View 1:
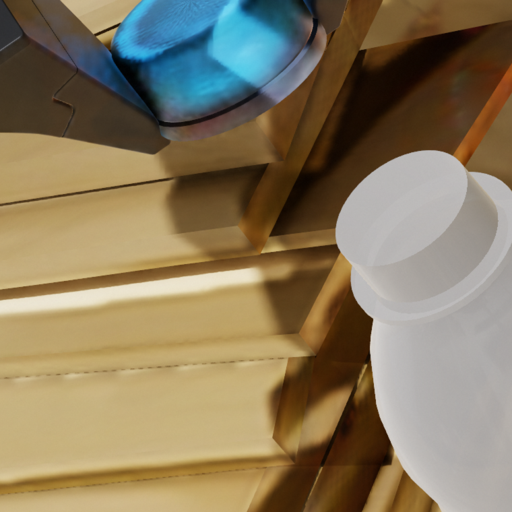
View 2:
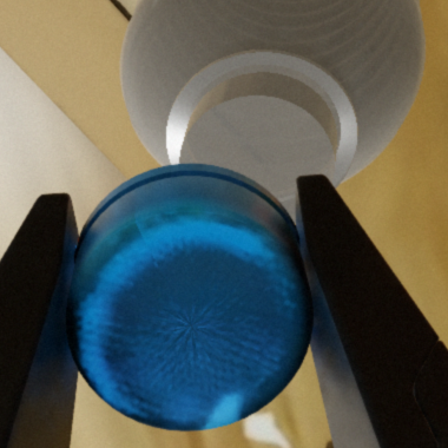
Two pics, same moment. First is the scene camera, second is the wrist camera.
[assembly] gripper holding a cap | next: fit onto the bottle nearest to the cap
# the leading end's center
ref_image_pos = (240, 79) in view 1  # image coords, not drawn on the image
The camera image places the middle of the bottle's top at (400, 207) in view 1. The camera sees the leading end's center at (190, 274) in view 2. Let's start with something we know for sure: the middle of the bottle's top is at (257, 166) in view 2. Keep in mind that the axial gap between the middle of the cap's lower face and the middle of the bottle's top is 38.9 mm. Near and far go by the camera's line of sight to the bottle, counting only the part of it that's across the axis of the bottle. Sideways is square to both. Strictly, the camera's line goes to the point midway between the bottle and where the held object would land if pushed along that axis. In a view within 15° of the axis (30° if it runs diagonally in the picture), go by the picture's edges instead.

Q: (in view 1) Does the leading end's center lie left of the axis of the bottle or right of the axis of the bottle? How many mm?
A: Left, 8 mm

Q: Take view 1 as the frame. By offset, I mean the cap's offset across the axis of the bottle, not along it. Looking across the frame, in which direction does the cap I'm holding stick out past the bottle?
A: To the left.

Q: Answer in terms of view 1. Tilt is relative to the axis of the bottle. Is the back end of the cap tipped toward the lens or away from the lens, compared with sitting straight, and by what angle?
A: Away from the lens, 9°

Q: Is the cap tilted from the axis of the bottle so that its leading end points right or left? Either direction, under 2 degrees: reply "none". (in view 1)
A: Left

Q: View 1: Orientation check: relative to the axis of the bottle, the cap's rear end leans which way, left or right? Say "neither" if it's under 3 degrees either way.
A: Right

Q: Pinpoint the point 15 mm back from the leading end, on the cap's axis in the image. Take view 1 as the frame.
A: (194, 5)

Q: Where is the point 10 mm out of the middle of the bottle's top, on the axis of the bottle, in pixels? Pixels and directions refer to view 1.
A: (373, 170)

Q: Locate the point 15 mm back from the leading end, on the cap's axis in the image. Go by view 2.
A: (192, 322)

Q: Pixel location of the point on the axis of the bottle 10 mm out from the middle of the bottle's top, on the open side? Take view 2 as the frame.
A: (256, 194)

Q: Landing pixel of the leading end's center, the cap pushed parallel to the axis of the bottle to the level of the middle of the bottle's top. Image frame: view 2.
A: (206, 148)

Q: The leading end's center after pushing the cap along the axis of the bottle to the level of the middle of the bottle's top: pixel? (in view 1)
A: (354, 225)

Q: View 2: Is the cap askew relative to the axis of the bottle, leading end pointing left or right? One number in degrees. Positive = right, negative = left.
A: -4

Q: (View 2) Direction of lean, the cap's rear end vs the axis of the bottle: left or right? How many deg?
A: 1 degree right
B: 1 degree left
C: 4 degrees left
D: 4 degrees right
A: D
